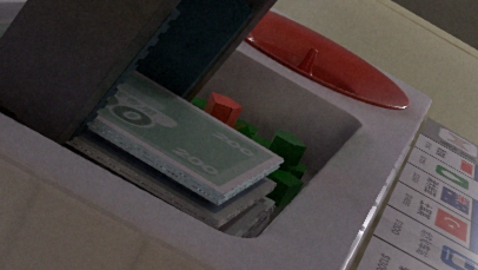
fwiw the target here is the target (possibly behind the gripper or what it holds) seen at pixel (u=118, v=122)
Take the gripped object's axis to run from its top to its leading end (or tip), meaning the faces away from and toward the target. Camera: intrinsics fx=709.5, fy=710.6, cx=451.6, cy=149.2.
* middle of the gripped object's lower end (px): [121, 107]
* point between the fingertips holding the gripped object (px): [93, 95]
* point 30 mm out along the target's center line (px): [165, 20]
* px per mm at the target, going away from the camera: 1.5
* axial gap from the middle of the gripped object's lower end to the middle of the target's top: 3 mm
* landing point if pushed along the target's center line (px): [116, 116]

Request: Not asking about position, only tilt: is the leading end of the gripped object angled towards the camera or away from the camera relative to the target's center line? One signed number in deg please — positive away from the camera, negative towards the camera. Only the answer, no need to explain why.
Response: 1

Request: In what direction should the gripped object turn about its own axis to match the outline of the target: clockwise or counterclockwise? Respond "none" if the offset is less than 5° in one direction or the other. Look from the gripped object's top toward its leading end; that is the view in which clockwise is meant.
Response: none

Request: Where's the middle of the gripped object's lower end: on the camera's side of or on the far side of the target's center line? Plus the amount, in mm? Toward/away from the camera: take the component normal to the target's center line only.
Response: far side, 3 mm

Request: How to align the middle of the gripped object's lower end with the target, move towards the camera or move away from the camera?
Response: towards

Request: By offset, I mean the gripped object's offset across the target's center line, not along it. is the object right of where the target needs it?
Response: no

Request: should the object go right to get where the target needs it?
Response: yes
